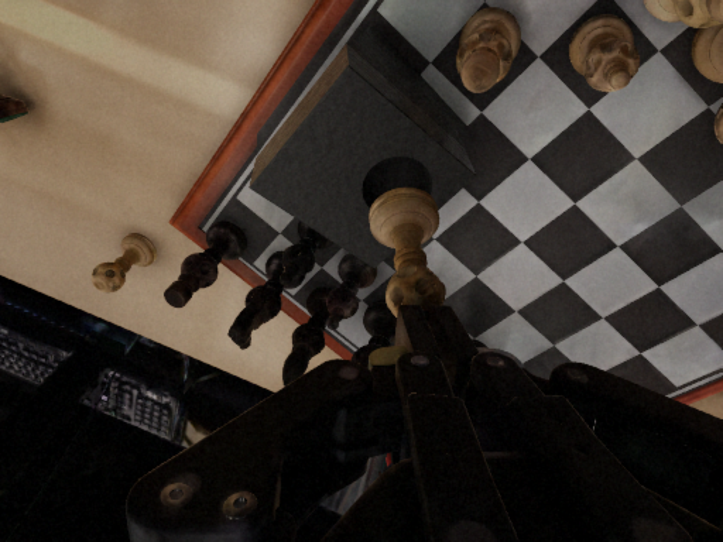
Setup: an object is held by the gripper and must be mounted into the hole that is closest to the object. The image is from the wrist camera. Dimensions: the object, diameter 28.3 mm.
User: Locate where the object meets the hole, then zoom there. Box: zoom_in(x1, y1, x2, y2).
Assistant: zoom_in(240, 40, 520, 320)
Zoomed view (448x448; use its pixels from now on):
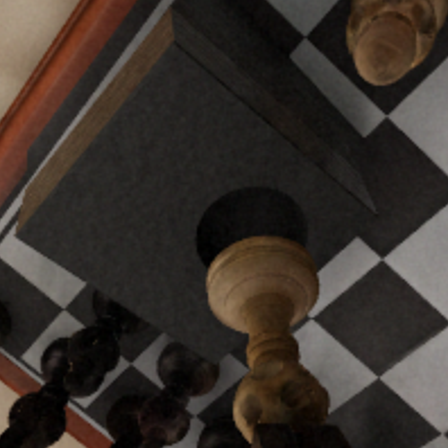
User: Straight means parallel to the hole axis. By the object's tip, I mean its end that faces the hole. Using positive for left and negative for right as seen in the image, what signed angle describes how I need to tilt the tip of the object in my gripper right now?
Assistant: 3°
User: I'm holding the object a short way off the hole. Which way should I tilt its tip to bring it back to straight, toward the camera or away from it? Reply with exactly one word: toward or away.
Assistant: away
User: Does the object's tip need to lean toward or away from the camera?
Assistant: It needs to lean away from the camera.
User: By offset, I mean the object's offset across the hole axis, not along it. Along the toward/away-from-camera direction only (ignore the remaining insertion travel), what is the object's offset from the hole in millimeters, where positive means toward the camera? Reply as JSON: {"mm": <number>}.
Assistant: {"mm": 10.2}
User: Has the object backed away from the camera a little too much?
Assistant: No
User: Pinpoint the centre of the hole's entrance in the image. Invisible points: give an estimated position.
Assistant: (251, 238)
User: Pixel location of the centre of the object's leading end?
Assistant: (261, 276)
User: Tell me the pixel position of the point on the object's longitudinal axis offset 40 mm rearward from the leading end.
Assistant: (278, 395)
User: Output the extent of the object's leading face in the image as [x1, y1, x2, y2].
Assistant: [206, 233, 316, 314]
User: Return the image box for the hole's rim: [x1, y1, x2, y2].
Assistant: [195, 186, 308, 284]
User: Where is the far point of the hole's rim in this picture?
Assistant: (261, 283)
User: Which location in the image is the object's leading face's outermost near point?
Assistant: (251, 234)
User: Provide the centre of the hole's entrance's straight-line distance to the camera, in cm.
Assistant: 24.5 cm
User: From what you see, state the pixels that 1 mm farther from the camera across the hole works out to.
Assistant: 2.9
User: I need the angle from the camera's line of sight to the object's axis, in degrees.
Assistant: 43 deg
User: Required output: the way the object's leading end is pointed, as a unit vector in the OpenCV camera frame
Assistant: [-0.04, -0.75, 0.66]
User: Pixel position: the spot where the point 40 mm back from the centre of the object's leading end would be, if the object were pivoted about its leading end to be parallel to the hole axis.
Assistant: (282, 376)
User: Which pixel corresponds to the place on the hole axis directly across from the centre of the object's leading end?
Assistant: (266, 307)
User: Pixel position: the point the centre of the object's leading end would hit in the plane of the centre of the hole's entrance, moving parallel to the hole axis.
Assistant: (246, 208)
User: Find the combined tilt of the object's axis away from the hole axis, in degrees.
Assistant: 9 deg
